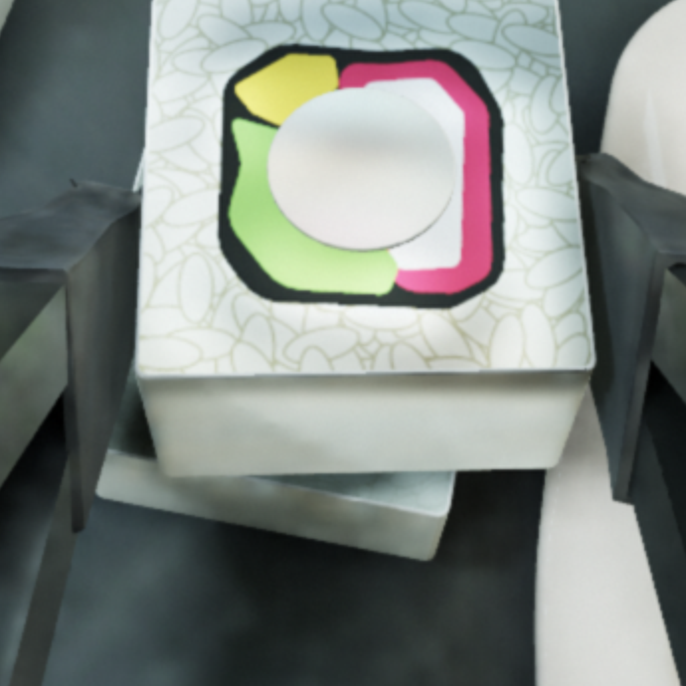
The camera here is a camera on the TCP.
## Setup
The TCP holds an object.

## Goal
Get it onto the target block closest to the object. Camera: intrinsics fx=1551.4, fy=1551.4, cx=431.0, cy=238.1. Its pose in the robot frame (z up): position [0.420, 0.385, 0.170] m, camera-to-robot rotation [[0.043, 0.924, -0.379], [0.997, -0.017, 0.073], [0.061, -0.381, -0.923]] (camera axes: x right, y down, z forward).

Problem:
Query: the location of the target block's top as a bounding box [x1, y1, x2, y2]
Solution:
[57, 104, 511, 518]
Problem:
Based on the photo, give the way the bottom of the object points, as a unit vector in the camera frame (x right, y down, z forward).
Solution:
[-0.06, 0.48, 0.88]
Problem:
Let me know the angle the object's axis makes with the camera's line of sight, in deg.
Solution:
27
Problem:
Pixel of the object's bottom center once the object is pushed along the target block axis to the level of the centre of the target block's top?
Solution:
(356, 304)
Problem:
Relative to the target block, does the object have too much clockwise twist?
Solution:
No.
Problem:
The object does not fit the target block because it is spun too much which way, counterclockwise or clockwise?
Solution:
counterclockwise
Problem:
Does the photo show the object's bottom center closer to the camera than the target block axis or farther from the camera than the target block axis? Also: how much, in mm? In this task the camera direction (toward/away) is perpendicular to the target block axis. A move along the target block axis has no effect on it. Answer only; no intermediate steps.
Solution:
0 mm
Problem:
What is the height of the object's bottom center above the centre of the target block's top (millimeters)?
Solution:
4
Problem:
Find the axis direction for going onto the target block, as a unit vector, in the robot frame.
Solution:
[0.00, 0.00, -1.00]
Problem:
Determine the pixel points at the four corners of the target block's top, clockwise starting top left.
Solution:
(153, 104), (511, 172), (450, 518), (57, 443)
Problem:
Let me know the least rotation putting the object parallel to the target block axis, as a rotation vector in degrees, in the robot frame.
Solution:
[0, 6, 0]
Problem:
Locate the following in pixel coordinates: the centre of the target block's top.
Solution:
(294, 301)
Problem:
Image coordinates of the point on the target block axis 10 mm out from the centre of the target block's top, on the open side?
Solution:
(292, 265)
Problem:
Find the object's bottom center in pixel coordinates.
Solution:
(356, 292)
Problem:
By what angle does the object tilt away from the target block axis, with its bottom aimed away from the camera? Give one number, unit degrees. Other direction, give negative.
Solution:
-6
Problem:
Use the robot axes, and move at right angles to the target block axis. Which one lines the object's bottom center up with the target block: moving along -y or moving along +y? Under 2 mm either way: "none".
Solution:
-y
